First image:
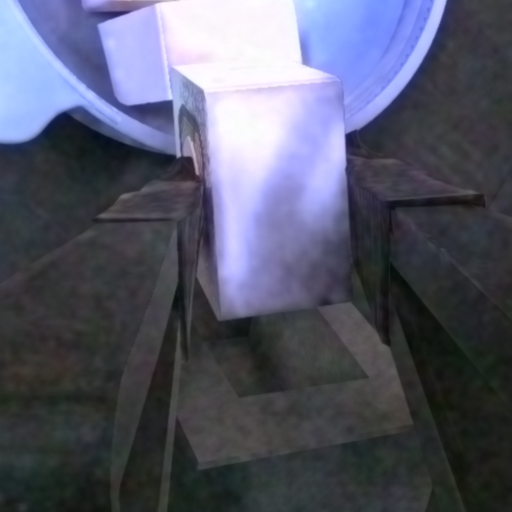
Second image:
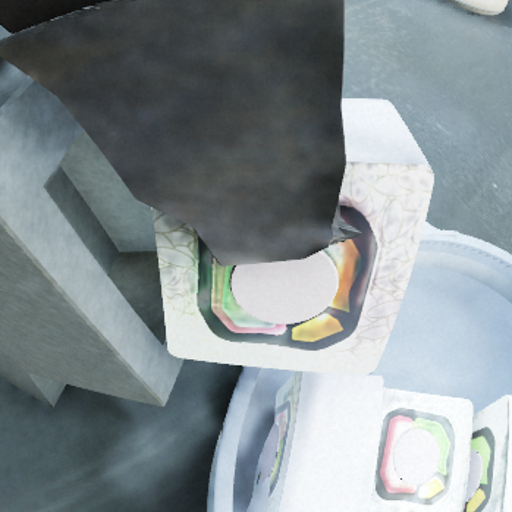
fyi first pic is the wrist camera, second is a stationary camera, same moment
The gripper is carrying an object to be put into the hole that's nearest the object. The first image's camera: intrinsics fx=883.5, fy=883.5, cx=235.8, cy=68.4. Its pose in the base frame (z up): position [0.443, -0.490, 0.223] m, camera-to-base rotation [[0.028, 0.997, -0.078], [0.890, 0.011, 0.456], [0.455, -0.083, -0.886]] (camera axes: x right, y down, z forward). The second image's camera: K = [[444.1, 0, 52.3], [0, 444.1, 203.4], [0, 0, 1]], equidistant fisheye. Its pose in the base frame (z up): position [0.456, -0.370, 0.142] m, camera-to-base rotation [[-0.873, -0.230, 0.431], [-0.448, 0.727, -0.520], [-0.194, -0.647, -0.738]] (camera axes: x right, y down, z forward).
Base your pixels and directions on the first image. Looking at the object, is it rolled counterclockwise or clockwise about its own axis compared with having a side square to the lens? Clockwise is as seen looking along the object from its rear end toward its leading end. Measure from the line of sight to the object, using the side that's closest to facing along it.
counterclockwise

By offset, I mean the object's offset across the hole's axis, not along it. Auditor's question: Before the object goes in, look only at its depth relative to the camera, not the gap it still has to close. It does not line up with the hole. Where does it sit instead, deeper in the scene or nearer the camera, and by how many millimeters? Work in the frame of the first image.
Deeper in the scene, 1.7 mm

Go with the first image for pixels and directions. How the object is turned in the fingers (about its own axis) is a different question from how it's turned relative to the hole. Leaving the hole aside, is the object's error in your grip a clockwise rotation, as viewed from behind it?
No

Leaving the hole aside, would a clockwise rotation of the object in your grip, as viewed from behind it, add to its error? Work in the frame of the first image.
No

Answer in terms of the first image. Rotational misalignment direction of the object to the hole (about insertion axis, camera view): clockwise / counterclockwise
clockwise

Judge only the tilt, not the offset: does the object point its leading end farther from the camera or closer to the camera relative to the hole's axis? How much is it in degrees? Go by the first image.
closer, 10°

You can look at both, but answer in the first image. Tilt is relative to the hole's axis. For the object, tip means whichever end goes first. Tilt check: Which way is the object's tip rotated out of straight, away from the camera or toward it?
The tip is rotated 10° toward the camera.

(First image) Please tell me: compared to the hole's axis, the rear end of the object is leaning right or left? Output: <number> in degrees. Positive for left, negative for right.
15

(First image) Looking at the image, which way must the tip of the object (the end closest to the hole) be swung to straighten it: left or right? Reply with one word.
left
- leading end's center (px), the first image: [259, 275]
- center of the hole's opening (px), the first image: [254, 311]
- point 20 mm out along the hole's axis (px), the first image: [274, 213]
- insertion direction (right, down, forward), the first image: [-0.17, 0.93, 0.32]
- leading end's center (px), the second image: [175, 232]
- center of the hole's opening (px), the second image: [140, 225]
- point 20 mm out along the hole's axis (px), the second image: [248, 218]
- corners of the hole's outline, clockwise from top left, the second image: [111, 89], [200, 248], [162, 347], [41, 188]
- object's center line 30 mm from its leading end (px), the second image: [353, 241]
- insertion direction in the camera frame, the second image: [-0.70, 0.08, 0.71]
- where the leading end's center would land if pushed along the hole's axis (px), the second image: [143, 234]
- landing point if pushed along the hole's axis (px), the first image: [253, 305]
